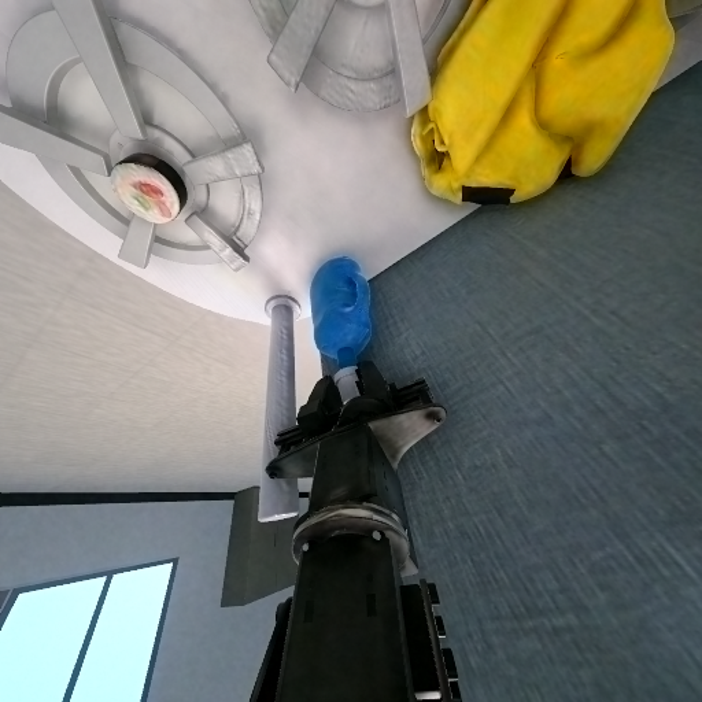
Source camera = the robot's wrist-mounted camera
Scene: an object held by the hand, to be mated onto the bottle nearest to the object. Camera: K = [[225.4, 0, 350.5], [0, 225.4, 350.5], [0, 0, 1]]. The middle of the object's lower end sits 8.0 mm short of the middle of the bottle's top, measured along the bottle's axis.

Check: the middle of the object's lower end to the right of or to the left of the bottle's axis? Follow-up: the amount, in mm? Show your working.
Leading end at [349, 374], bottle at [347, 364]
Gap along the axis ≈ 8.0 mm
Pushed straight on, it lands at [348, 366]
Its miss has a component of 0.1 px to the right
Scale that way ≈ 1.23 px/mm
Offset = 0.1 / 1.23 = 0.1 mm
Answer: right, 0.1 mm
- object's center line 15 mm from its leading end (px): [354, 391]
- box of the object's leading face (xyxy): [334, 365, 365, 382]
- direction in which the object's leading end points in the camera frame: [-0.22, -0.80, 0.56]
